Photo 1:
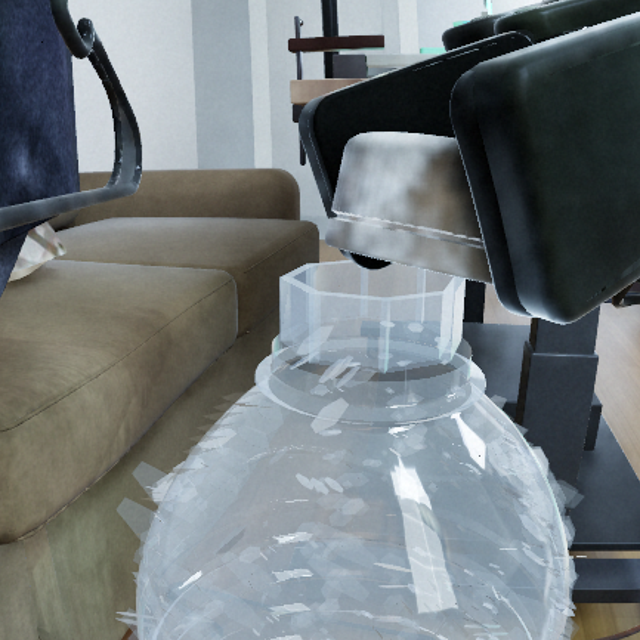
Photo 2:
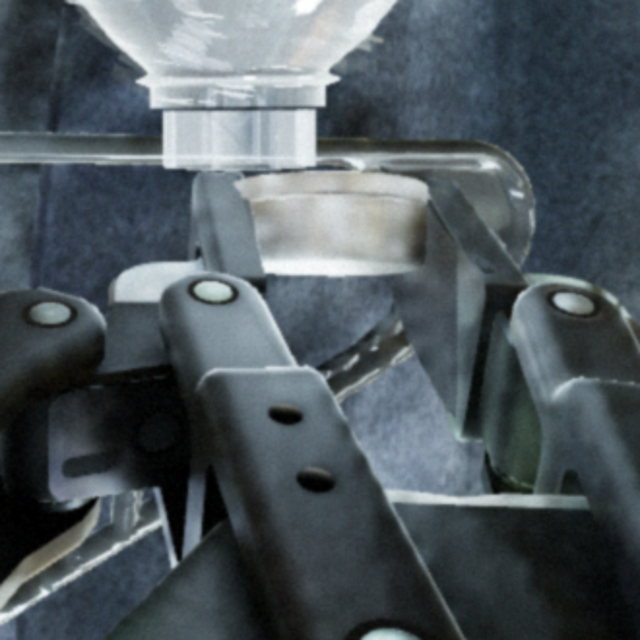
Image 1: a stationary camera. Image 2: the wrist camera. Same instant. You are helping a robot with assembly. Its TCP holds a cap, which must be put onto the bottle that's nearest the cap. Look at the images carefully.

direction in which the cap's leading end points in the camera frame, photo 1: [-0.17, 0.97, 0.15]
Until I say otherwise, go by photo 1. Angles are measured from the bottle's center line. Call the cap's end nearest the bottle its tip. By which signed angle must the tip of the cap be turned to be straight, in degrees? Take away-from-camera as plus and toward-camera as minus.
+9°
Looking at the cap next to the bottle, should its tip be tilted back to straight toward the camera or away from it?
Its tip should be tilted back away from the camera.
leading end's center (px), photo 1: (453, 270)
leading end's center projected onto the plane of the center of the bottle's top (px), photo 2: (326, 165)
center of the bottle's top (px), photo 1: (374, 277)
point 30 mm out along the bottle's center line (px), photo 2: (238, 365)
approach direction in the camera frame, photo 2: [-0.01, -1.00, -0.07]
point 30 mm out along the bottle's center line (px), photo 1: (370, 28)
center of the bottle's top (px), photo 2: (237, 165)
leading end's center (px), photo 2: (326, 187)
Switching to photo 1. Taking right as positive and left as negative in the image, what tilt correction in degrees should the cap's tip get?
10°
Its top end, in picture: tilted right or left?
right
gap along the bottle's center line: 3.1 mm
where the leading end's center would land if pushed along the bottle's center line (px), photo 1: (451, 298)
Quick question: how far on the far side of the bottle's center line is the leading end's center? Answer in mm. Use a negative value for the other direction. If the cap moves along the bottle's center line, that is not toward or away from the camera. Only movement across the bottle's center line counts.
-9.2
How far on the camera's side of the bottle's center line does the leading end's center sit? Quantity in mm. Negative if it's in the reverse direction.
+9.2
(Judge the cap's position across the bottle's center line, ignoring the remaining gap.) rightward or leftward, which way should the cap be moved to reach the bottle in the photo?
leftward
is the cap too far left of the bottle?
no
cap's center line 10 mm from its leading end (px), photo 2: (326, 255)
